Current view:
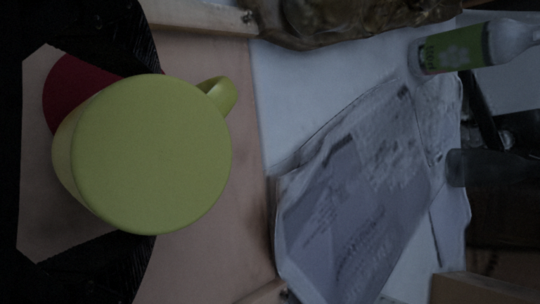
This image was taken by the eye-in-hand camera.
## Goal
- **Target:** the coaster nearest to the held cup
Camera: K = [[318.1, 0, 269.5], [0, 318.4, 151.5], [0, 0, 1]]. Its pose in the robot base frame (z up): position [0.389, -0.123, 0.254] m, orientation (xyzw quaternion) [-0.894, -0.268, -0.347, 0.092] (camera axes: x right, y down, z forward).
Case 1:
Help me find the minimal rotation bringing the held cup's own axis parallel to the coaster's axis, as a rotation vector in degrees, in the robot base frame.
[-2, 3, 0]
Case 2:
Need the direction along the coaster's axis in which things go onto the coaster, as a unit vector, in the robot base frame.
[0.00, 0.00, -1.00]
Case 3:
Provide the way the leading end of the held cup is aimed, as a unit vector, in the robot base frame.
[0.05, 0.03, -1.00]
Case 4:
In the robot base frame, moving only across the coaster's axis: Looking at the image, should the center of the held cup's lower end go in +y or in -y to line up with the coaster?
+y
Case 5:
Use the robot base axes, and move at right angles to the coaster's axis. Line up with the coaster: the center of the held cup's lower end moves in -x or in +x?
-x
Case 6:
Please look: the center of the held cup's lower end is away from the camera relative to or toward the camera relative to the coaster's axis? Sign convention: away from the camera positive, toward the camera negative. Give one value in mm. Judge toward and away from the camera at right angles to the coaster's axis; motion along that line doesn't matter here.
-7.1
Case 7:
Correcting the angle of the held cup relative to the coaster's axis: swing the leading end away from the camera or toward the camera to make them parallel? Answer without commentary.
Toward
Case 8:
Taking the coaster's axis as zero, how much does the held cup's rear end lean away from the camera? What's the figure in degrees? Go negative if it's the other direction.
-3.3
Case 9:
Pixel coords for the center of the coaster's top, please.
(118, 106)
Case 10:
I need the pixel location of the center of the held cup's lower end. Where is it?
(116, 152)
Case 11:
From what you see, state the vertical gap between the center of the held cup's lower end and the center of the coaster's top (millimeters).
3.6 mm
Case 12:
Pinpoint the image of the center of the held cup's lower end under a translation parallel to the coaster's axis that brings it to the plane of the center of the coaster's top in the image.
(115, 152)
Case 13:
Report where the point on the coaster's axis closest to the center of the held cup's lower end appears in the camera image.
(120, 105)
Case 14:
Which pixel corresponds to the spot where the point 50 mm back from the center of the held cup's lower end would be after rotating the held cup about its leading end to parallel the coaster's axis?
(142, 154)
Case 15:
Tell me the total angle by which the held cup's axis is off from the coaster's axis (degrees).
3.4°
